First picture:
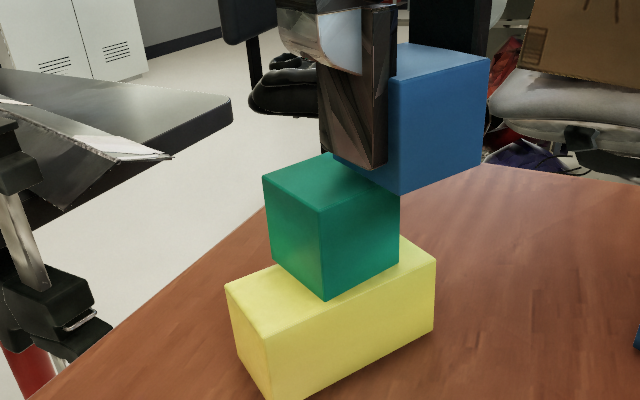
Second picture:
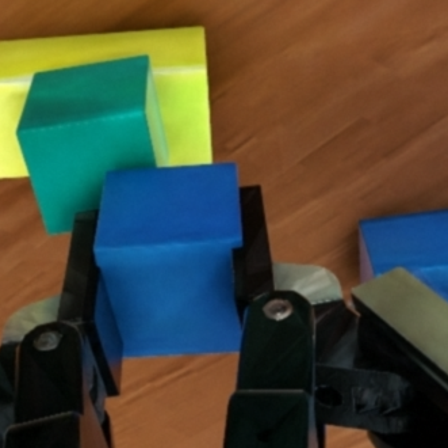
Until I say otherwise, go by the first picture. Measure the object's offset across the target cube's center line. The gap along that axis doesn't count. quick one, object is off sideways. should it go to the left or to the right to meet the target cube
to the left

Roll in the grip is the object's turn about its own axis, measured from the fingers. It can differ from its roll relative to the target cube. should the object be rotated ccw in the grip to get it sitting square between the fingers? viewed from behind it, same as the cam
yes

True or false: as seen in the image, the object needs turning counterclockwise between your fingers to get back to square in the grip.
True

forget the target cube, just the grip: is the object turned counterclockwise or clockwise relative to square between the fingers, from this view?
clockwise

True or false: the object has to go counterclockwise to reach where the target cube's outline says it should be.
True.

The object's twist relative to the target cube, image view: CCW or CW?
CW

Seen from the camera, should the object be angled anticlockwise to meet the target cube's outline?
Yes
